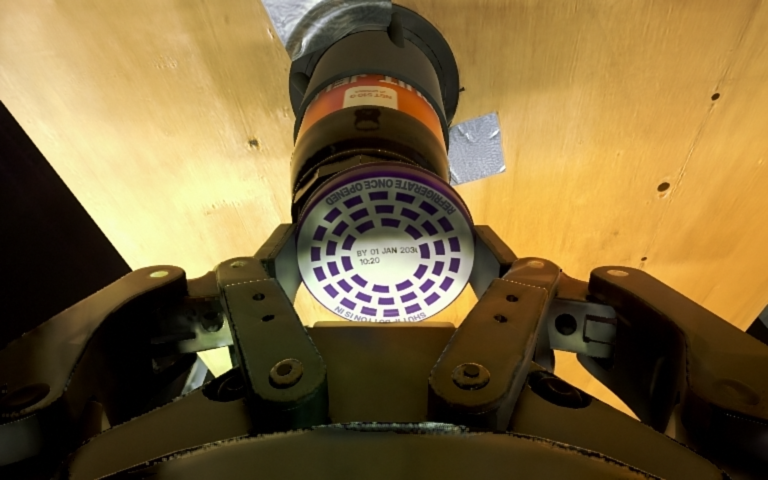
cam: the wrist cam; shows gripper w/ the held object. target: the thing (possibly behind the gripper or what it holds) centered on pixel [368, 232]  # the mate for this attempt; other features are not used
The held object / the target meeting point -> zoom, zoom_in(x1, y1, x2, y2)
zoom_in(200, 0, 540, 340)
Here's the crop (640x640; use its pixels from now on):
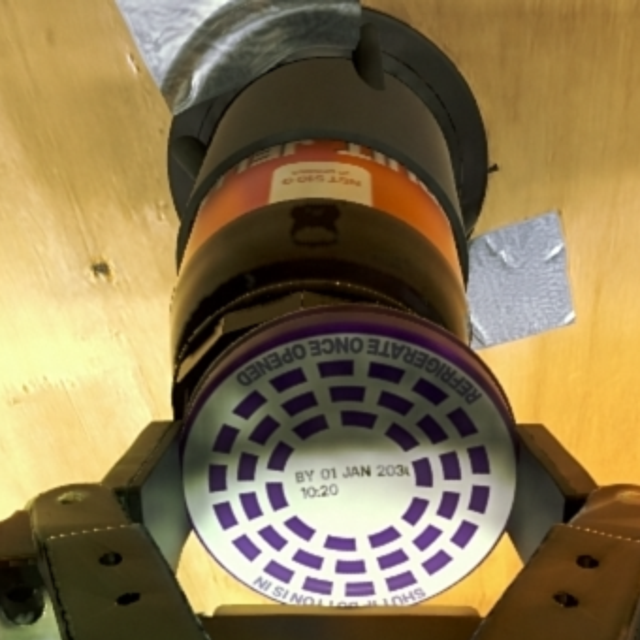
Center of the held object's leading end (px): (349, 463)
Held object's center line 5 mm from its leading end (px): (349, 476)
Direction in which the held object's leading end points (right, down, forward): [0.01, -0.51, 0.86]
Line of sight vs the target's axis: 41°
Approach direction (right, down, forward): [-0.01, -0.67, 0.75]
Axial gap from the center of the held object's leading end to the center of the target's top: 7 mm
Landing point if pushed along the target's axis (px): (348, 439)
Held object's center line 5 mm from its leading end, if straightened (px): (349, 480)
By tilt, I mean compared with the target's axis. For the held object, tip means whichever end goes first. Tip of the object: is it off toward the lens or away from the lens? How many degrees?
Away from the lens, 11°
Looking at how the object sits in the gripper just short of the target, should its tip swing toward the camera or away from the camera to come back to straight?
Its tip should swing 11° toward the camera.
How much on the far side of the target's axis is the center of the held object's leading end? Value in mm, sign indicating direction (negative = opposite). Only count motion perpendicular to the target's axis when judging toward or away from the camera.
+1
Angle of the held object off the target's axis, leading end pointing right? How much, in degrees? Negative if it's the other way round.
+1
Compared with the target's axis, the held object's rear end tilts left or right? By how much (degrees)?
Left, 1°
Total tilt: 11°
